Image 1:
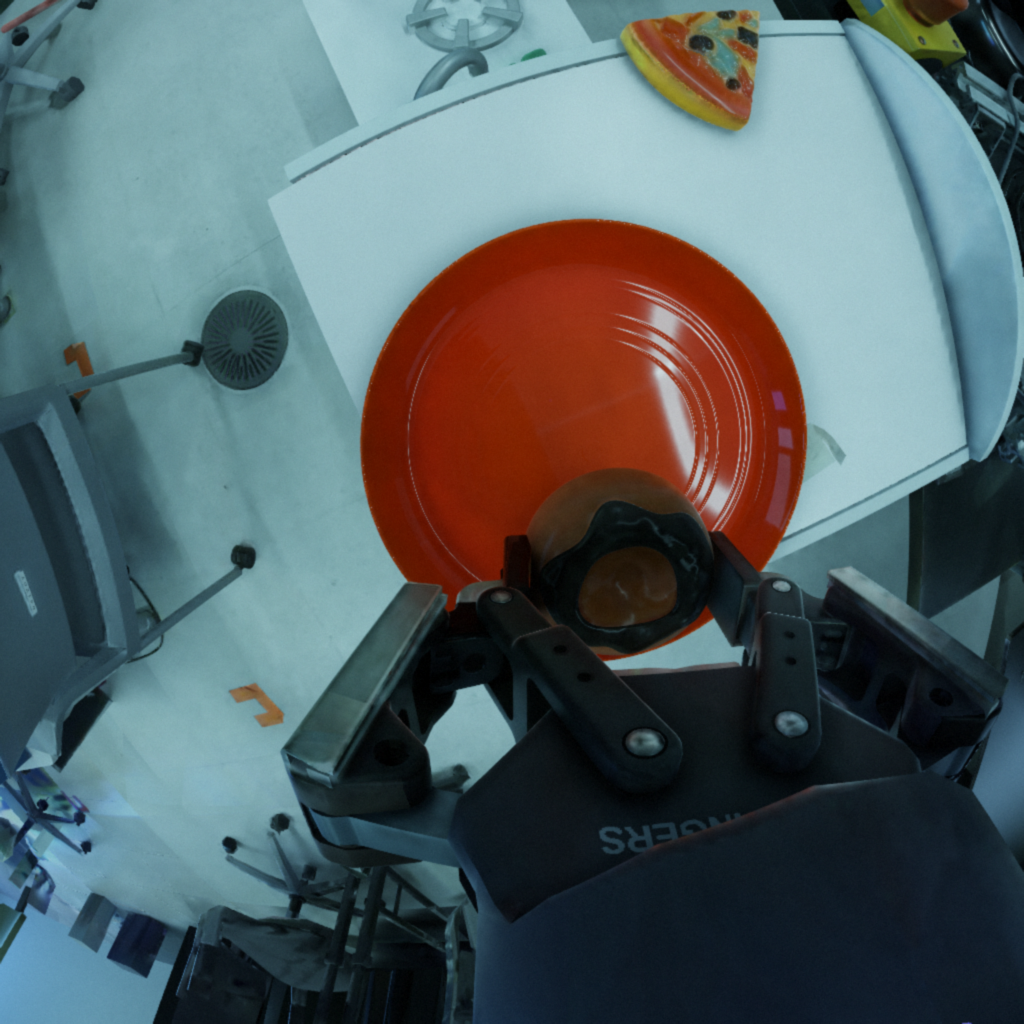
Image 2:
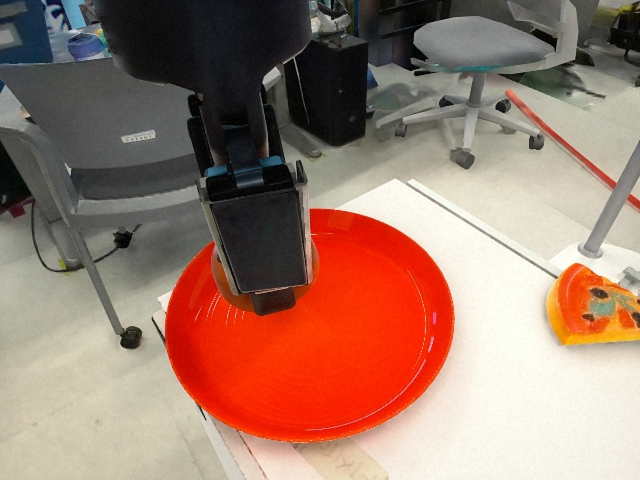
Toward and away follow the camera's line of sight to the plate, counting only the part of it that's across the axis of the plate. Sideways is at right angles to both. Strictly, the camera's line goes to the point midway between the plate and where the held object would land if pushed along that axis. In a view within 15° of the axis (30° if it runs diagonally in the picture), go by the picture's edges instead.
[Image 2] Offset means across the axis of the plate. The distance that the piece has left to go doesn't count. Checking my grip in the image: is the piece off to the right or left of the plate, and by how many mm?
Left, 23.8 mm
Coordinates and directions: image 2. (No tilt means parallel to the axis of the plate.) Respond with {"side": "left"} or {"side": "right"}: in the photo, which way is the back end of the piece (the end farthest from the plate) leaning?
{"side": "left"}
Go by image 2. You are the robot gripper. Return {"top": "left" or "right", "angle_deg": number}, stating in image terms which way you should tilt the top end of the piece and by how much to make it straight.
{"top": "right", "angle_deg": 5}
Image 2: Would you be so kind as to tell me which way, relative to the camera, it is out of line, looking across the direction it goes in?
Toward the camera
